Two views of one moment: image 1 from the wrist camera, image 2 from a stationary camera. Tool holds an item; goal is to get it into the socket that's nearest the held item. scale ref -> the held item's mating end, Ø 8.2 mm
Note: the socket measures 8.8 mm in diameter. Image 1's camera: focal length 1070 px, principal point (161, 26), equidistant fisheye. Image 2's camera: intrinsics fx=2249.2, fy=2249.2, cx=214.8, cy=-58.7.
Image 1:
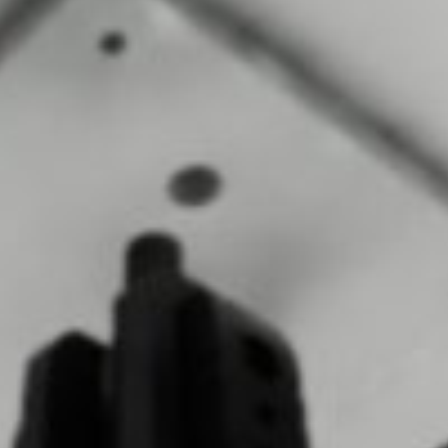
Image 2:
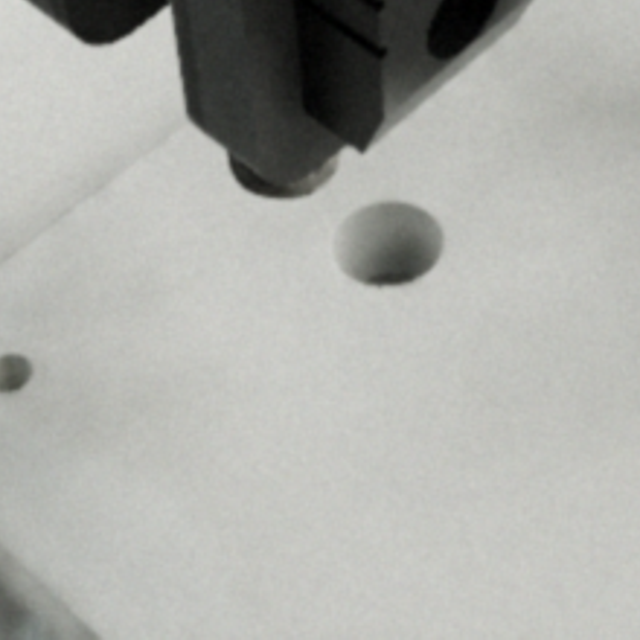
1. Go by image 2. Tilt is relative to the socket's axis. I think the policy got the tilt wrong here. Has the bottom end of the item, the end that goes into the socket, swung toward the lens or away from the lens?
away
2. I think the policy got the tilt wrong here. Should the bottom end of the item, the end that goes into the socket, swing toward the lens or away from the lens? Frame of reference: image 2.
toward
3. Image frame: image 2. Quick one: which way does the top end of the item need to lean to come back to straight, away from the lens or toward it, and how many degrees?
Away from the lens, 6°
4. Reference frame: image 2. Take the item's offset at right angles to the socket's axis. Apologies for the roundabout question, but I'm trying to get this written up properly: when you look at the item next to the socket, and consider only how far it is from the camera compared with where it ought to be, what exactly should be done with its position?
Move it farther from the camera
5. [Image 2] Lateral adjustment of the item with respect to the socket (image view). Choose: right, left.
Right
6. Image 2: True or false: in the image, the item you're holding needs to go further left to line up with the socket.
False
